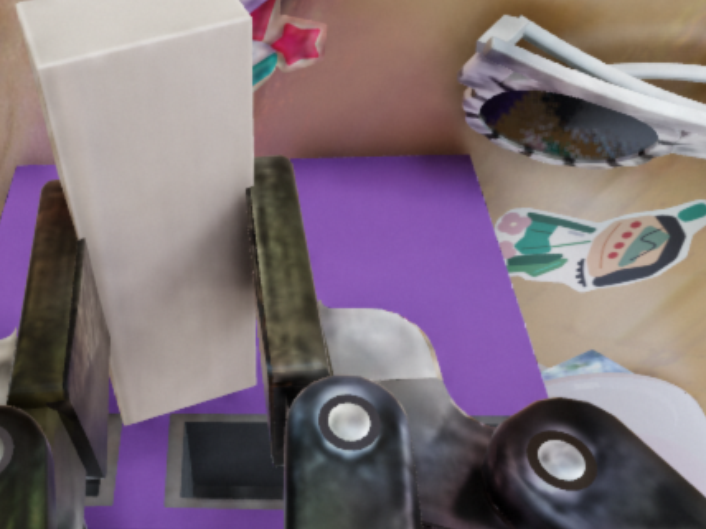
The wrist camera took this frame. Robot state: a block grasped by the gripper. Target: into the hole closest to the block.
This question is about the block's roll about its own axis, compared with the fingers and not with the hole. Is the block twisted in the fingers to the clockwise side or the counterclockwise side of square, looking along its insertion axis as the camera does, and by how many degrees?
the counterclockwise side, 16 degrees
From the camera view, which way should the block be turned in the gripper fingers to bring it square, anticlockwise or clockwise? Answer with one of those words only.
clockwise
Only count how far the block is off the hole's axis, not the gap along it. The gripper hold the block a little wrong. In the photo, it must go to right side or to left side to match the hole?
Right side
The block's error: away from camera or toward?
Away from the camera.
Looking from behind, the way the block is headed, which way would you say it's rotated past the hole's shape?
Counterclockwise.
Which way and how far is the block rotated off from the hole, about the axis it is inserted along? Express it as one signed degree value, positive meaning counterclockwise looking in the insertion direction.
+20°
